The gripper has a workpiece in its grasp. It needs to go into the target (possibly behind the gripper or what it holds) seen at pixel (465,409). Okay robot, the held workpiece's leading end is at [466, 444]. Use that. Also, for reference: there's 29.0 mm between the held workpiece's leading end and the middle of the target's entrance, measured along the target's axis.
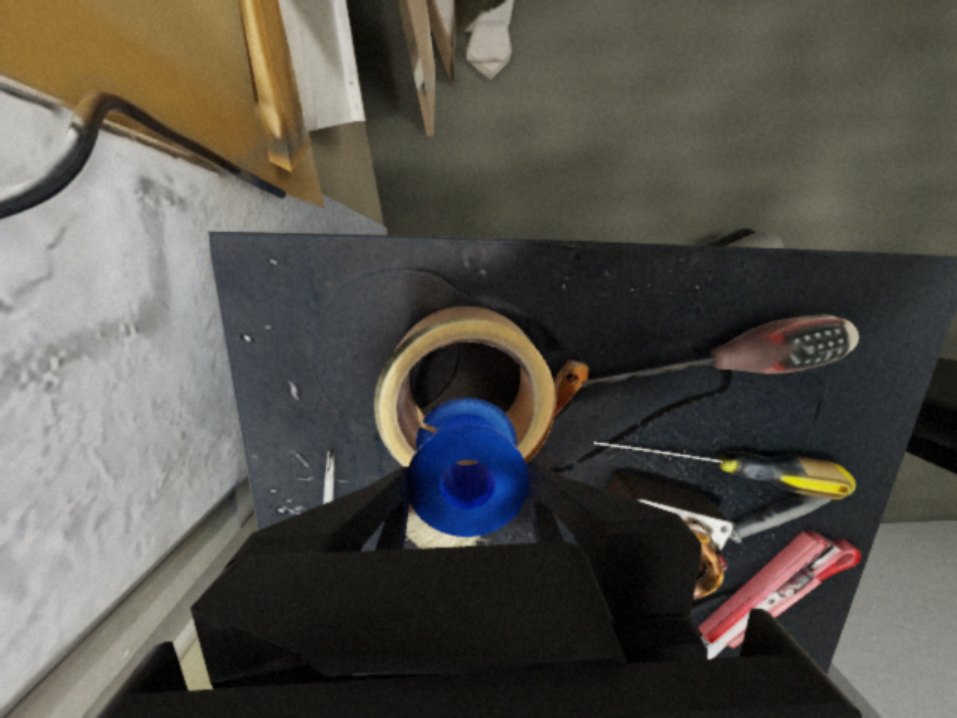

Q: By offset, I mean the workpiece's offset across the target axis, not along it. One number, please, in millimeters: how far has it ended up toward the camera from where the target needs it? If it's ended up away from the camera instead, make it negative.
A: -6.2 mm

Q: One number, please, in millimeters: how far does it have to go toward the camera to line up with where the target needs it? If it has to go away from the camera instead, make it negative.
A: +6.2 mm

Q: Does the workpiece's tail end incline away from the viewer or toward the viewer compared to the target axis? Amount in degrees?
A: Toward, 1.5°

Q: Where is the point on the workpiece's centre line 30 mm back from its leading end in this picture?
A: [467, 479]

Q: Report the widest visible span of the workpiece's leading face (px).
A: 101 px

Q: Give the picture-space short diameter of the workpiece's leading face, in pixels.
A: 91 px

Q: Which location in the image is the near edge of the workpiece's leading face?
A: [465, 397]

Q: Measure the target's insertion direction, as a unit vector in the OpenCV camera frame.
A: [-0.04, -0.28, 0.96]

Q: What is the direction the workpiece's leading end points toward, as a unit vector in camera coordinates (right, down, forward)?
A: [-0.04, -0.25, 0.97]

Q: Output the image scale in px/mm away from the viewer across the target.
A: 1.6

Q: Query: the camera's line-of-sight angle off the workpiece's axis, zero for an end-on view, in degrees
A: 28.1°

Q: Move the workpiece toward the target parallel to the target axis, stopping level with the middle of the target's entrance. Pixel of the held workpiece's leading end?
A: [466, 419]

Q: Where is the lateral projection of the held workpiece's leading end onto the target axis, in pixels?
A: [465, 433]

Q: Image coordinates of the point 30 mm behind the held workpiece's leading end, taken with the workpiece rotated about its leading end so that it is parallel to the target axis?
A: [467, 481]
